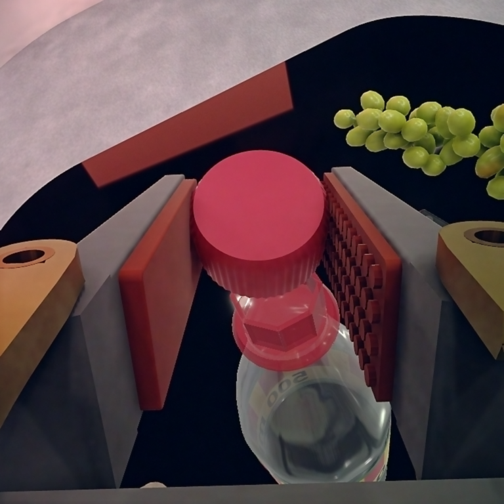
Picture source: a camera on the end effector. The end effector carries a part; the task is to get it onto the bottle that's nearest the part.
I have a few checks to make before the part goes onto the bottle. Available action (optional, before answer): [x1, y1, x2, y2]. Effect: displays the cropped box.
[160, 170, 370, 380]
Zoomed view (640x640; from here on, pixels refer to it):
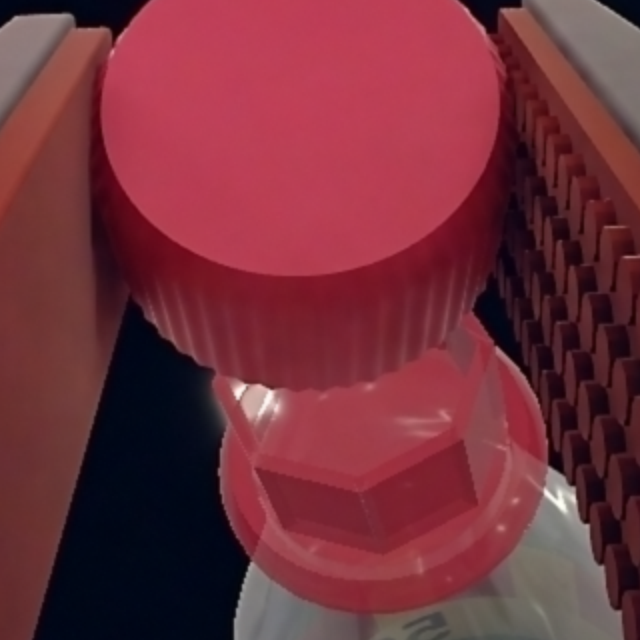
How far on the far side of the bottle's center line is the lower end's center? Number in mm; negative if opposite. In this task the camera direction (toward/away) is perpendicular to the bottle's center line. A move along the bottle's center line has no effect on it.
2
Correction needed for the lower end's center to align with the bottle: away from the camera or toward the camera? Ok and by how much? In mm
2 mm toward
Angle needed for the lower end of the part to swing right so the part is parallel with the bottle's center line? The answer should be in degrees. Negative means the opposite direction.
7
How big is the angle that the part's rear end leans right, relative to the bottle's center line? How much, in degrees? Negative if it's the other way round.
7
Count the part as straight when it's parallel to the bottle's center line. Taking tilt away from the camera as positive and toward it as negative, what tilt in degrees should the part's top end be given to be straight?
+12°
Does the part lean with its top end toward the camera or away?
toward
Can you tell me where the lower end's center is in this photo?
(306, 209)
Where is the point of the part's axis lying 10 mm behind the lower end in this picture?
(301, 143)
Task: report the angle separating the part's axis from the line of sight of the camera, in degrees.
29
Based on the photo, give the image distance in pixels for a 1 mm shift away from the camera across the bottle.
9.5
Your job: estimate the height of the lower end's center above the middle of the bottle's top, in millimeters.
19
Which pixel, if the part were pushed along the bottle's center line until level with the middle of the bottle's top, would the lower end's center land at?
(349, 341)
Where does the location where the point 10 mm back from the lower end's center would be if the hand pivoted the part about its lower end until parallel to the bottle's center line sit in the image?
(278, 125)
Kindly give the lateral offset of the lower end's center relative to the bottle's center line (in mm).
2
